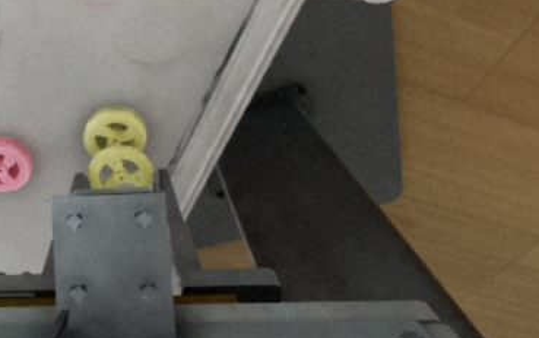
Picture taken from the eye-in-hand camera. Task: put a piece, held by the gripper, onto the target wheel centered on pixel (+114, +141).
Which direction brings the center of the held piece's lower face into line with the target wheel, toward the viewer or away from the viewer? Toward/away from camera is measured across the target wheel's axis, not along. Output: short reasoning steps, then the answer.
Leading end at (120, 171), target wheel at (114, 141)
Gap along the axis ≈ 10.9 mm
Pushed straight on, it lands at (119, 156)
Its miss has a component of 15.7 px away from the viewer
Scale that way ≈ 1.65 px/mm
Offset = 15.7 / 1.65 = 9.5 mm
Final answer: toward
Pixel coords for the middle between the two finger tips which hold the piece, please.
(121, 186)
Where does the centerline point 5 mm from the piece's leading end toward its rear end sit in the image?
(120, 178)
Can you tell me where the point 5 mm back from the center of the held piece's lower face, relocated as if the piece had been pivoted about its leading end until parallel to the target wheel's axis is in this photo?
(120, 179)
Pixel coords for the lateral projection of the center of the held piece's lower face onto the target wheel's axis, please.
(115, 155)
